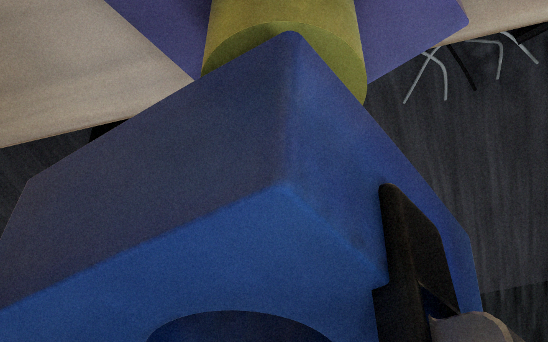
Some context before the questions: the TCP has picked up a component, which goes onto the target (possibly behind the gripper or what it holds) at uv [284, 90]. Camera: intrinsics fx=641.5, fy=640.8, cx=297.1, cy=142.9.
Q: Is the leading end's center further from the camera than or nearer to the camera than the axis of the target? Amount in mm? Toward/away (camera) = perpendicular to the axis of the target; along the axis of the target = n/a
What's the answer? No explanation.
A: 22.2 mm further
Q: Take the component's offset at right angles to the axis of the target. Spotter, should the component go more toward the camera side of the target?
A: Yes
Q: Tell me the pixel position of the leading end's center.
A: [257, 211]
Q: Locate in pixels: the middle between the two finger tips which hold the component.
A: [248, 242]
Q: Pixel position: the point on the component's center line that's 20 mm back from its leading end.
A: [249, 284]
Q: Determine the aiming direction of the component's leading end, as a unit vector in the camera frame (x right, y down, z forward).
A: [0.03, -0.70, 0.72]
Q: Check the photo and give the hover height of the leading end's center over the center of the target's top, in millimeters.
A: 17.4
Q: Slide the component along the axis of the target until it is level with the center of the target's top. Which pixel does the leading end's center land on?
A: [256, 158]
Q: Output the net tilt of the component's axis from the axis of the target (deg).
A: 5
